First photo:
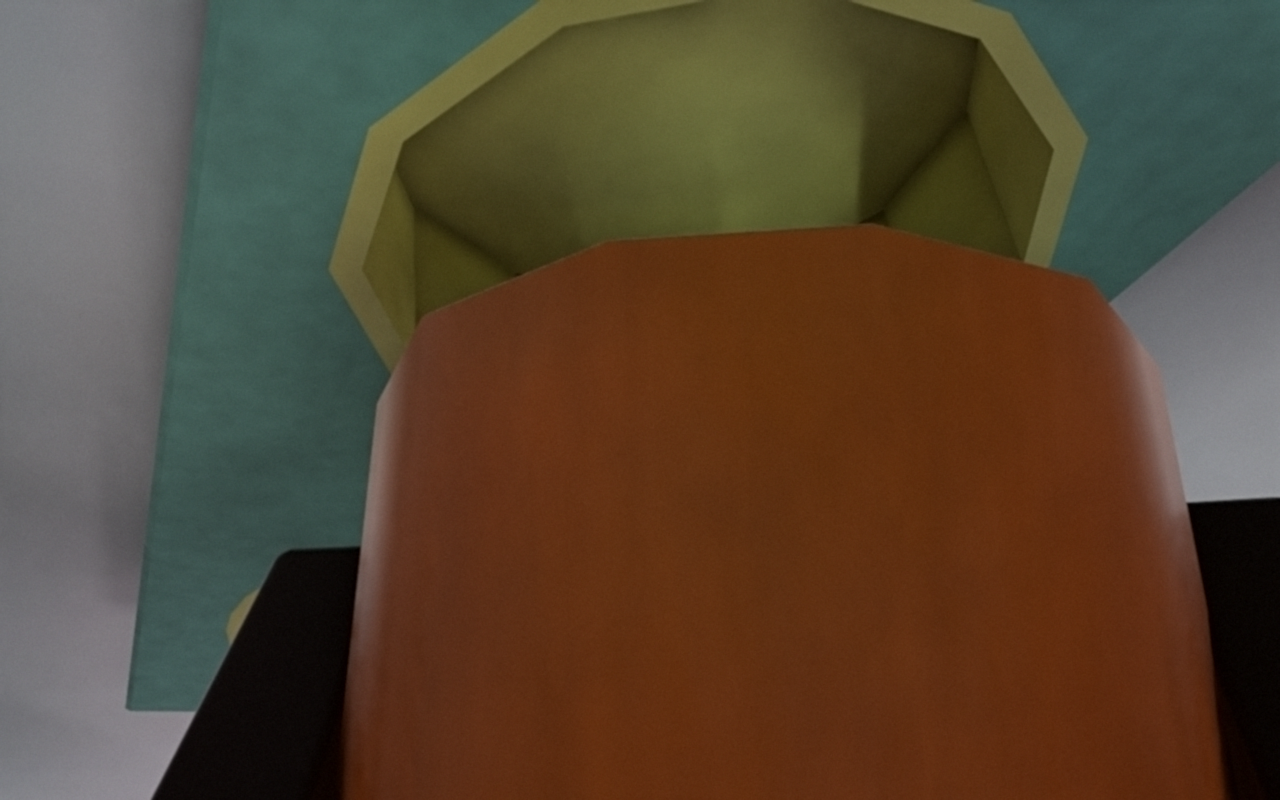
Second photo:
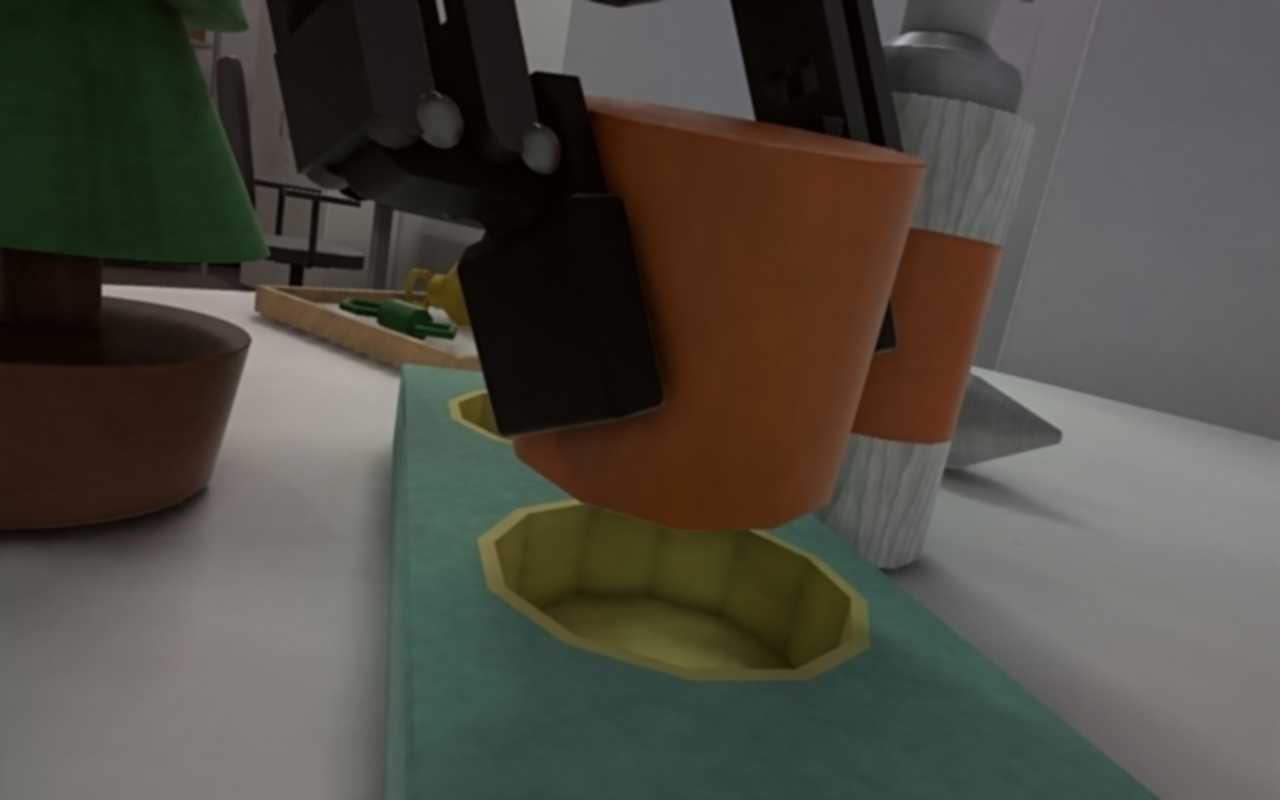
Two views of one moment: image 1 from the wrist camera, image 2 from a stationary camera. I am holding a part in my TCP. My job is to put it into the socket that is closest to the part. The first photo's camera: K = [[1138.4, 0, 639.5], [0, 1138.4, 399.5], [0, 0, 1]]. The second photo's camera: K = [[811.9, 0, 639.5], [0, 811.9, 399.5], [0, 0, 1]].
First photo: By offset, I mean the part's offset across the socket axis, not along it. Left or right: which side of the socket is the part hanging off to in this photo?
right
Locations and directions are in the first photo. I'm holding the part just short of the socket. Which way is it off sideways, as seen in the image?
Right.
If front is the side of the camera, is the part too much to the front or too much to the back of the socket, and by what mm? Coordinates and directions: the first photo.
Too much to the front, 5.2 mm.
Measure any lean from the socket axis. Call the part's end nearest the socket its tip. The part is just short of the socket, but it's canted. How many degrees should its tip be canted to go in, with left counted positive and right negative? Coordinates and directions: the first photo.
+8.1°
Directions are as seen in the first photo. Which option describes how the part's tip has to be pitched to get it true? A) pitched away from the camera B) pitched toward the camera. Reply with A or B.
A
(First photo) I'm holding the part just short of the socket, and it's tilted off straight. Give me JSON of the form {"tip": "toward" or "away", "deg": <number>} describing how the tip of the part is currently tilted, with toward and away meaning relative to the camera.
{"tip": "toward", "deg": 6.2}
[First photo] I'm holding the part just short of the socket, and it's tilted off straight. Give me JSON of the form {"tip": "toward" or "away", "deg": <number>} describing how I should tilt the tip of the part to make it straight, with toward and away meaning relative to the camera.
{"tip": "away", "deg": 6.2}
